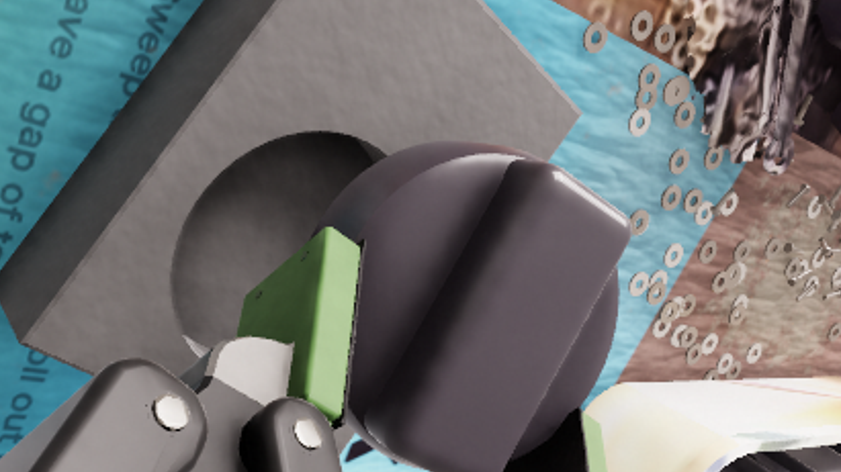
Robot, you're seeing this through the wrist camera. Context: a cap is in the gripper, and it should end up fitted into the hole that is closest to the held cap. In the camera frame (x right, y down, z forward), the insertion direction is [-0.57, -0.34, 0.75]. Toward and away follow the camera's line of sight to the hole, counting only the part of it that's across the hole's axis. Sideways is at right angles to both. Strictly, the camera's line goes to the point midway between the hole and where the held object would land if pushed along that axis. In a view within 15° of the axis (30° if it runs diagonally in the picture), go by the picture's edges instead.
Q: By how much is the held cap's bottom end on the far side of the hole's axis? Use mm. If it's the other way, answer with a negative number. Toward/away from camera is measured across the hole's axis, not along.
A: 1.7
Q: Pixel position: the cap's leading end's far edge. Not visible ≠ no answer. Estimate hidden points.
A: [549, 374]
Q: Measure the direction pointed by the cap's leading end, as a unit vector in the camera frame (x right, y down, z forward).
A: [-0.45, -0.15, 0.88]
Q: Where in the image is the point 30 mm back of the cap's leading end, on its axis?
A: [523, 334]
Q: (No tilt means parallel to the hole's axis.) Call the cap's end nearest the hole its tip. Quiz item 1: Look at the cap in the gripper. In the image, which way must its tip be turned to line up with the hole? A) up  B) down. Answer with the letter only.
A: A
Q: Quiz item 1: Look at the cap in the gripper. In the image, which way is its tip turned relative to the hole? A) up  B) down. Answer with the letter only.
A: B
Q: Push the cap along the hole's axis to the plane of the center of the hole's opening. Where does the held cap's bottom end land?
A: [344, 225]
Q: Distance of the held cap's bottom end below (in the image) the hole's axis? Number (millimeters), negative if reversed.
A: -12.3
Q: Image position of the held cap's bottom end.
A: [447, 297]
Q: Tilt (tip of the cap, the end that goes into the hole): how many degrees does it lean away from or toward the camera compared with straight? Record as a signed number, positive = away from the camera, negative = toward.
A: 14°
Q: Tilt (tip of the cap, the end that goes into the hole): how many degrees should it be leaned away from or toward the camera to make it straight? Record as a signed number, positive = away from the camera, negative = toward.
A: -14°
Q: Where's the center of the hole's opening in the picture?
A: [306, 263]
